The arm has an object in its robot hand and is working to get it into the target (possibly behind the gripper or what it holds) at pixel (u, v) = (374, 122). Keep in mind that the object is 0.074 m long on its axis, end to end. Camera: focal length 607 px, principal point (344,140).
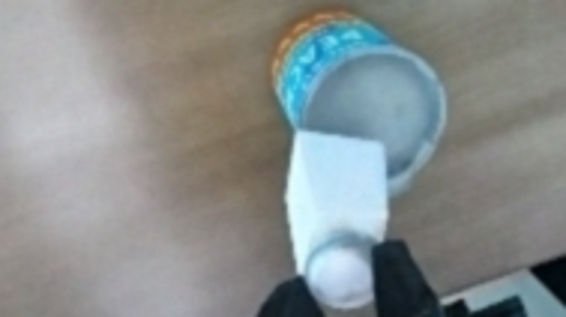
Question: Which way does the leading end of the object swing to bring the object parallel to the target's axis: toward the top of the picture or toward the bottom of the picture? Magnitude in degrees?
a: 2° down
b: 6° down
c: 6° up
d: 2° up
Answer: a
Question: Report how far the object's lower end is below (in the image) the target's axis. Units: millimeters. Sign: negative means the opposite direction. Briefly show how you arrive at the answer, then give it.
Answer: Leading end at (332,169), target at (374,122)
Gap along the axis ≈ 5.1 mm
Pushed straight in, it lands at (329,164)
Its miss has a component of 37.8 px toward the bottom of the picture
Scale that way ≈ 2.11 px/mm
Offset = 37.8 / 2.11 = 17.9 mm
=> 17.9
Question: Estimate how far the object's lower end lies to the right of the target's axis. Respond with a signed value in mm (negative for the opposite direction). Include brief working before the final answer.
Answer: Leading end at (332,169), target at (374,122)
Gap along the axis ≈ 5.1 mm
Pushed straight in, it lands at (329,164)
Its miss has a component of 44.2 px to the left
Scale that way ≈ 2.24 px/mm
Offset = 44.2 / 2.24 = 19.7 mm
=> -19.7
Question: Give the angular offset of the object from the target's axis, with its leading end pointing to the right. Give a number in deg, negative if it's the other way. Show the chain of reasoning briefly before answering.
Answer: Leading end at (332,169)
50 mm back along its center line: (343,237)
If it were straight, that would be at (366,230)
The difference has a component of 22.6 px to the left
At about 2.75 px/mm, that's 22.6 / 2.75 = 8.2 mm
Its tail end leans asin(8.2 / 50) = 9° that way, so its leading end points to the right
=> 9
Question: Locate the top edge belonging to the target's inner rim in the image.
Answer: (375,52)
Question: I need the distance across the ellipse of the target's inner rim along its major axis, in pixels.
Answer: 142
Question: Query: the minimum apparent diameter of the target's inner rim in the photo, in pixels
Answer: 124
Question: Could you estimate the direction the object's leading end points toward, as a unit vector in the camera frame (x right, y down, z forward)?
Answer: [-0.09, -0.44, 0.90]
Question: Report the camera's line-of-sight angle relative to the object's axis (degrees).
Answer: 29
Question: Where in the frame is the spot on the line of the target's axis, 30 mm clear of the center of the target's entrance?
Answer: (397,150)
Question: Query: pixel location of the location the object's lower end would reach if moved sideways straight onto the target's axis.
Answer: (377,126)
